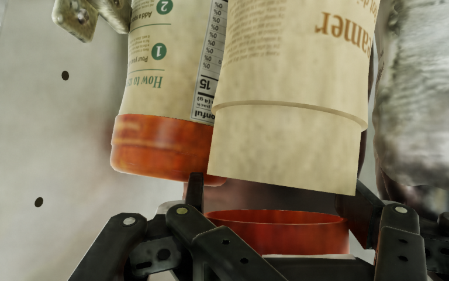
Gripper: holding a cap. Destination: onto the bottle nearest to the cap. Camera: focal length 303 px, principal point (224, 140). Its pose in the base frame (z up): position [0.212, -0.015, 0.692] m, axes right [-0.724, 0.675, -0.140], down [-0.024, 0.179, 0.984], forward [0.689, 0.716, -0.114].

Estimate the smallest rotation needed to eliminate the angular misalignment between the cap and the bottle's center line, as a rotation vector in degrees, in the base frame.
[4, 6, 0]
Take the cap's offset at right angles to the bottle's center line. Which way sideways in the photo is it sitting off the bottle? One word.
left
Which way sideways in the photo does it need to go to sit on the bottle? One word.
right
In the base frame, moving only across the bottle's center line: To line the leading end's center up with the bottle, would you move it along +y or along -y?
-y
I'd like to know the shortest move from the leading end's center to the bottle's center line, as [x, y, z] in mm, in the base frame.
[-10.2, -13.8, 0.0]
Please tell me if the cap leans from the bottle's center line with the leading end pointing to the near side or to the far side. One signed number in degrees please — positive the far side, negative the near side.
0
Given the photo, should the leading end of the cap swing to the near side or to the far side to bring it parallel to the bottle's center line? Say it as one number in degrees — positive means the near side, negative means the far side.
0
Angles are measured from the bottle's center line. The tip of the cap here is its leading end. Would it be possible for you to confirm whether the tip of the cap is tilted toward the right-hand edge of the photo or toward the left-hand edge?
It is tilted toward the left-hand edge.
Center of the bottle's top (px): (278, 184)
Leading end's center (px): (272, 215)
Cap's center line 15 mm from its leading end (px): (272, 244)
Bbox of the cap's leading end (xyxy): [202, 209, 347, 224]
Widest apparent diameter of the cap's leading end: 146 px
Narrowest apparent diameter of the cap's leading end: 15 px
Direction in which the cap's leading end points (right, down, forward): [0.02, -0.99, 0.14]
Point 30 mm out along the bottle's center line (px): (270, 249)
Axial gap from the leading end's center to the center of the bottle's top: 16 mm
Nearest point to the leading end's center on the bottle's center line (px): (274, 219)
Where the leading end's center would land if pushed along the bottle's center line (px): (276, 184)
